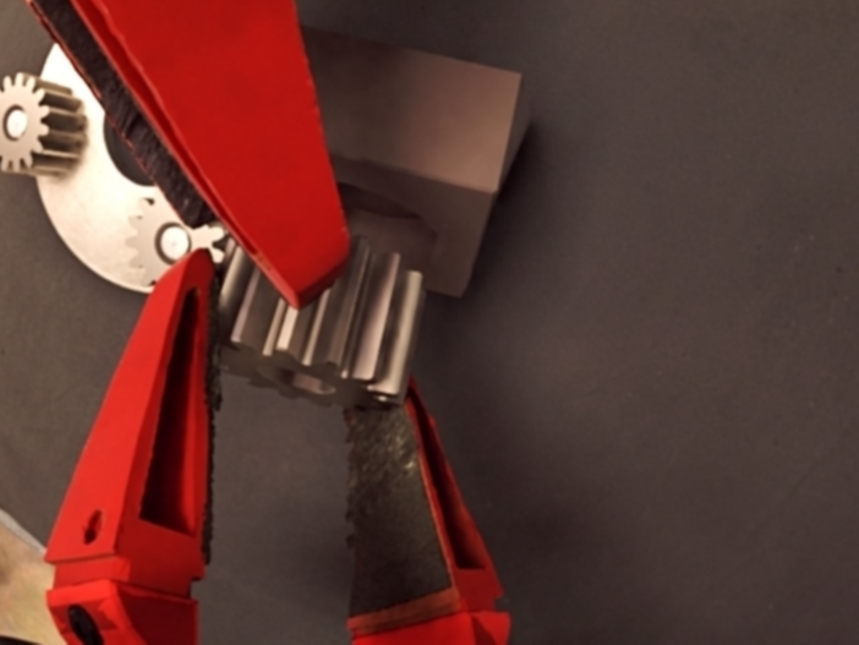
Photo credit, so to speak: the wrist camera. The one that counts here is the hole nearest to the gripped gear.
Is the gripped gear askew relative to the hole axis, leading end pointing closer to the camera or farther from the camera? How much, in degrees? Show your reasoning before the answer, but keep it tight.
Leading end at [327, 268]
20 mm back along its center line: [302, 356]
If it were straight, that would be at [296, 355]
The difference has a component of 1.1 px closer to the camera
At about 0.9 px/mm, that's 1.1 / 0.9 = 1.2 mm
Its rear end leans asin(1.2 / 20) = 3° that way, so its leading end points farther from the camera
Final answer: 3° farther
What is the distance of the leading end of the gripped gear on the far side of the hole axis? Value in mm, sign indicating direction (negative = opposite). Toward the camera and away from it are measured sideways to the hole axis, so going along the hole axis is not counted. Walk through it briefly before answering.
Leading end at [327, 268], hole at [353, 226]
Gap along the axis ≈ 19.6 mm
Pushed straight in, it lands at [355, 190]
Its miss has a component of 34.9 px closer to the camera
Scale that way ≈ 1.72 px/mm
Offset = 34.9 / 1.72 = 20.3 mm
Final answer: -20.3
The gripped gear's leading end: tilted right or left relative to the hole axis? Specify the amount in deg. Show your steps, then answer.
Leading end at [327, 268]
20 mm back along its center line: [302, 356]
If it were straight, that would be at [296, 355]
The difference has a component of 6.1 px right
At about 5.08 px/mm, that's 6.1 / 5.08 = 1.2 mm
Its rear end leans asin(1.2 / 20) = 3° that way, so its leading end points left
Final answer: 3° left
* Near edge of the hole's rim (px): [367, 189]
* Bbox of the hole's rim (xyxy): [269, 178, 440, 266]
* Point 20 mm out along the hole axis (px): [328, 298]
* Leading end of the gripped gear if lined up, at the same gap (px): [329, 297]
